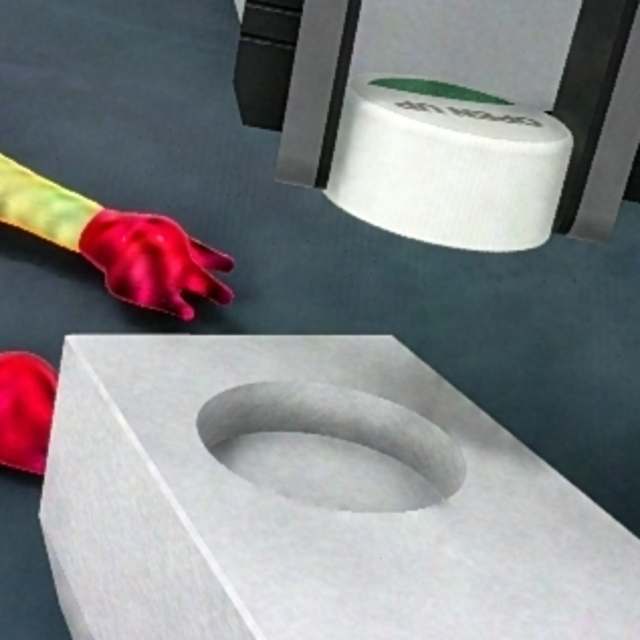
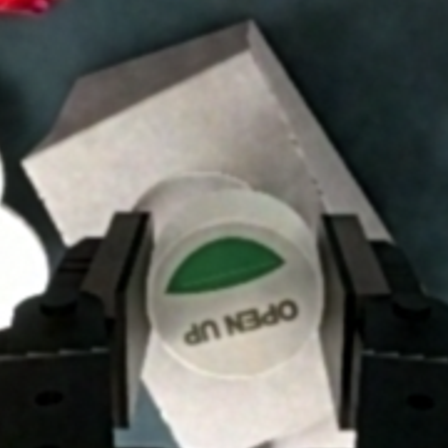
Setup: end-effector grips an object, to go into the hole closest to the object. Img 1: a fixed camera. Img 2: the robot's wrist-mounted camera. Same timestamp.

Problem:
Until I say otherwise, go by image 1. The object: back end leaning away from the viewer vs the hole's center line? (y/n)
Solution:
No
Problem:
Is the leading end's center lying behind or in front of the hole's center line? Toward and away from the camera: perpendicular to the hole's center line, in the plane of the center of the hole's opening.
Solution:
Behind
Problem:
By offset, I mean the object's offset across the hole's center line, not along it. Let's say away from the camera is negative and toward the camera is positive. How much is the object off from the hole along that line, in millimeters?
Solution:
-8.5 mm
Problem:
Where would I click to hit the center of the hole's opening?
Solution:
(333, 440)
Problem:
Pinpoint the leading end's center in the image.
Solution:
(435, 205)
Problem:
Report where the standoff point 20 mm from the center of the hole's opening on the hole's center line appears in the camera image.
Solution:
(364, 303)
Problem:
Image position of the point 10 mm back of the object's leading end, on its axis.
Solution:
(452, 134)
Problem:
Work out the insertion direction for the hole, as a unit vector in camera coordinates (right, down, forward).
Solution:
[-0.22, 0.93, 0.28]
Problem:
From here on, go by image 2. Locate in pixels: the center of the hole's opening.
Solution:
(201, 249)
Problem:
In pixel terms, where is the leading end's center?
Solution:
(235, 268)
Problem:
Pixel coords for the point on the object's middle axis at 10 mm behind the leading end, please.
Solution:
(235, 291)
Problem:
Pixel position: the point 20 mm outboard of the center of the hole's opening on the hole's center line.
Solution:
(199, 281)
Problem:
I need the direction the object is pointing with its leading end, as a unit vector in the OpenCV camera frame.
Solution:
[0.00, -0.26, 0.96]
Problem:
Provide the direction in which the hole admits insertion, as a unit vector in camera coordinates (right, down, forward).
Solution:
[-0.01, -0.19, 0.98]
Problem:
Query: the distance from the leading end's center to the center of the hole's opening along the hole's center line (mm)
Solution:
32.9 mm
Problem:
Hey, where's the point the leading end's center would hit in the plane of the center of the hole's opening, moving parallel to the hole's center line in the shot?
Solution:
(233, 217)
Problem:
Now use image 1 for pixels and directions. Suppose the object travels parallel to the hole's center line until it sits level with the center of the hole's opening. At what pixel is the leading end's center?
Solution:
(383, 424)
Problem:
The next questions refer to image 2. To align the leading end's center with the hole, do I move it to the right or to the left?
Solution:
Left
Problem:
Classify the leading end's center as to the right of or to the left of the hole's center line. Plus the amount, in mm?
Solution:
Right, 7.0 mm
